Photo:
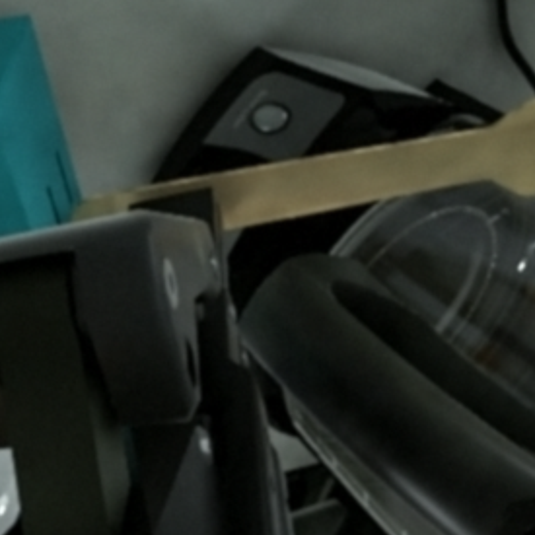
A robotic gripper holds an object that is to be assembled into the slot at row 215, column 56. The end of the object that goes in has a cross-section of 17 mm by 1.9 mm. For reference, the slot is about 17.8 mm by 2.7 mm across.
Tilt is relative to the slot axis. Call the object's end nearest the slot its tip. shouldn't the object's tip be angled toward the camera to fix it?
no
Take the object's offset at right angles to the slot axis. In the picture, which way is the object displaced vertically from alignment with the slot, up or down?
Down
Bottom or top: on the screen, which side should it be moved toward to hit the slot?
top
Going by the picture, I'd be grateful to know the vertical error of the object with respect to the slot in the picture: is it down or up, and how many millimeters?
Down, 4 mm
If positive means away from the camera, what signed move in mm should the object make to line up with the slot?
-5 mm
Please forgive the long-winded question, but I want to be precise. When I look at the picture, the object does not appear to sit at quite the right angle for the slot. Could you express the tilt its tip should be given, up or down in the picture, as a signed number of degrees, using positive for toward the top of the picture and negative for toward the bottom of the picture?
+3°
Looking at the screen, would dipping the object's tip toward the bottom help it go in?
No
